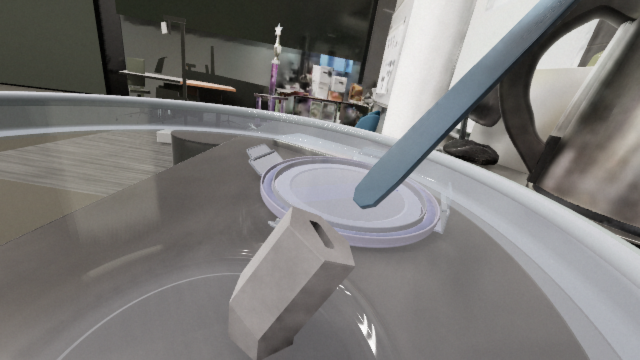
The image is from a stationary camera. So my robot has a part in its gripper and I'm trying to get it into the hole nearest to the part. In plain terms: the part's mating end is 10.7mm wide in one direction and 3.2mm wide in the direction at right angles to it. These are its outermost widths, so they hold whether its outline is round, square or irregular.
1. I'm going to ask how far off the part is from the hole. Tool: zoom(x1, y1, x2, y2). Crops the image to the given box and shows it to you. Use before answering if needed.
zoom(290, 80, 490, 280)
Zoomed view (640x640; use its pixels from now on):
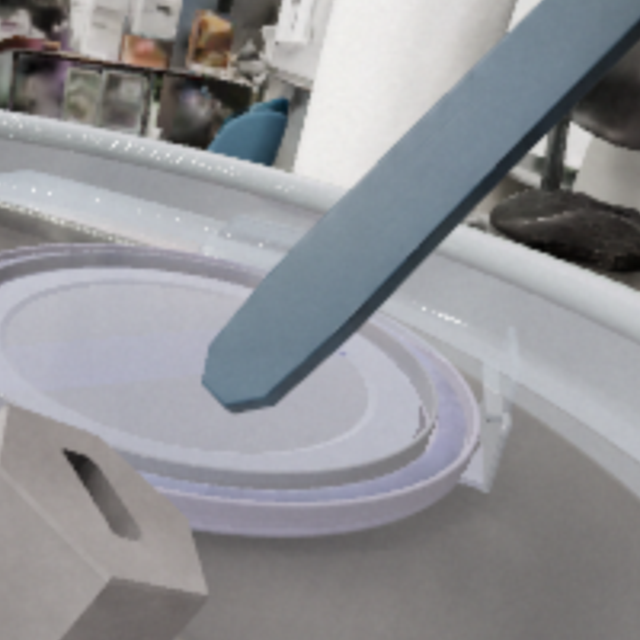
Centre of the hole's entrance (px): (103, 493)
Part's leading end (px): (216, 399)
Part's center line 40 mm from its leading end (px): (514, 98)
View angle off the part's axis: 87°
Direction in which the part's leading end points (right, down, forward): [-0.69, 0.72, 0.09]
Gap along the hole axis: 14.2 mm
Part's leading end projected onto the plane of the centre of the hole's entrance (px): (130, 504)

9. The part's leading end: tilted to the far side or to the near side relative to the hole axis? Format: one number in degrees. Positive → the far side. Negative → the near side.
-8

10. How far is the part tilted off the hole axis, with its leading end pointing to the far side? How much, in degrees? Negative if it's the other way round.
-8

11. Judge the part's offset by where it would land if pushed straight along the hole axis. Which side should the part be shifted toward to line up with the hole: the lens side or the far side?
the lens side

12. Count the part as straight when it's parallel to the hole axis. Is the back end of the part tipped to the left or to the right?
right

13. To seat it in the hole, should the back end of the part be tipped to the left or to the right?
left
